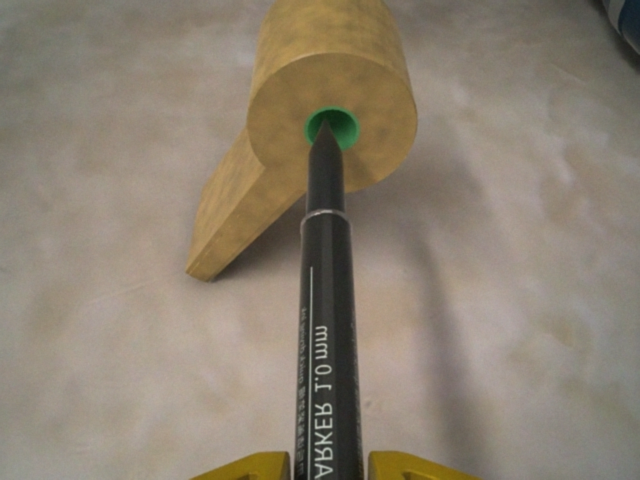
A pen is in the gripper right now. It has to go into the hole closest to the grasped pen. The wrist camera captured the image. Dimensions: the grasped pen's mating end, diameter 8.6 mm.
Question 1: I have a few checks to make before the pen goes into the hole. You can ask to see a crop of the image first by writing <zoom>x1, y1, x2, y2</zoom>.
<zoom>210, 20, 400, 210</zoom>
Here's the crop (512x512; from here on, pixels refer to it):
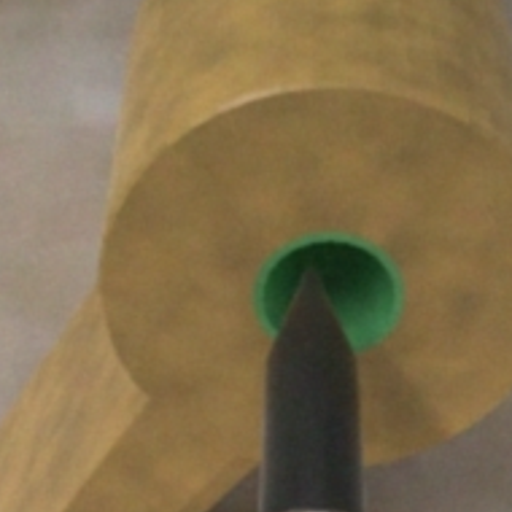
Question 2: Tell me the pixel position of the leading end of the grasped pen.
(310, 267)
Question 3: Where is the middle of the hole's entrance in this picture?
(328, 298)
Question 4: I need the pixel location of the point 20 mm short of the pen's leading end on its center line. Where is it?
(311, 397)
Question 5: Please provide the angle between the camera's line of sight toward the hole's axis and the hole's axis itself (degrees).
35
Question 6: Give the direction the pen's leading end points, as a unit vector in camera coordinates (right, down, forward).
[0.00, -0.71, 0.70]
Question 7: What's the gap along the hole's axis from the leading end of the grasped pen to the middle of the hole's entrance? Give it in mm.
2.8 mm
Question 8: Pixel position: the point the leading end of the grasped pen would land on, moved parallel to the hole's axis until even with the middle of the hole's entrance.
(310, 251)
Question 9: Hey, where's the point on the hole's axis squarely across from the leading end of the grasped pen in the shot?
(329, 314)
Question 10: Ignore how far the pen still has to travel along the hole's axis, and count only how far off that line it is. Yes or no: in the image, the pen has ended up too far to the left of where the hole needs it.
Yes
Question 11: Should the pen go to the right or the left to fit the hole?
It should go to the right.
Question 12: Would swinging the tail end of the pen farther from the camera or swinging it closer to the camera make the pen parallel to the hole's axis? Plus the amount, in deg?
0°
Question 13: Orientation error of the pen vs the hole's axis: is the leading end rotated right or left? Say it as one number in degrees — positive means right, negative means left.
+1
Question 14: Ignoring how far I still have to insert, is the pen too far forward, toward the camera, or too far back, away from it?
It's too far forward.
